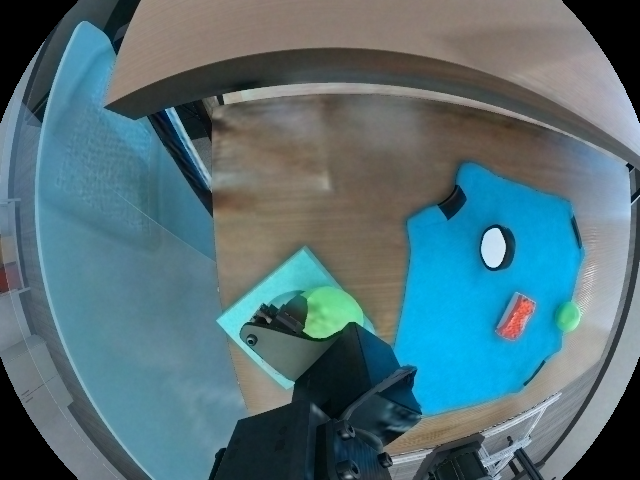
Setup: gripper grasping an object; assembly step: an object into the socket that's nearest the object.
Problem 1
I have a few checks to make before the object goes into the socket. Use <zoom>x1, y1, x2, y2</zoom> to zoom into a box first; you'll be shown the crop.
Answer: <zoom>180, 220, 390, 430</zoom>
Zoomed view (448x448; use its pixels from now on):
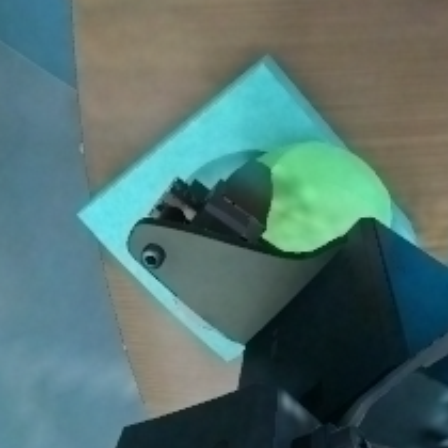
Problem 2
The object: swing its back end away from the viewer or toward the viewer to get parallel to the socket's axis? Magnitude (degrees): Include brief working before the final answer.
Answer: If it were straight, the object would be seen about 28° from end-on
It's seen about 26° from end-on
Its back end leans 28 - 26 = 2° toward the viewer, so its leading end points away from the viewer
Answer: 2 degrees away
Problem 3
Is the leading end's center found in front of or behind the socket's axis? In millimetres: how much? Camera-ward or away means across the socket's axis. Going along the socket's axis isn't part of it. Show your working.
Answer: Leading end at (307, 219), socket at (253, 229)
Gap along the axis ≈ 2.7 mm
Pushed straight in, it lands at (307, 216)
Its miss has a component of 20.5 px toward the viewer
Scale that way ≈ 2.19 px/mm
Offset = 20.5 / 2.19 = 9.4 mm
Answer: 9.4 mm in front
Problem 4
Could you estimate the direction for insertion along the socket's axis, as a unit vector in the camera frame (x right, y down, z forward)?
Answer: [0.03, -0.13, 0.99]
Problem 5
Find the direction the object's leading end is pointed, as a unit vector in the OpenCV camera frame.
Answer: [0.02, -0.10, 0.99]
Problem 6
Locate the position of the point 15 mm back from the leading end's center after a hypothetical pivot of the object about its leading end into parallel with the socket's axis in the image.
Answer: (306, 238)
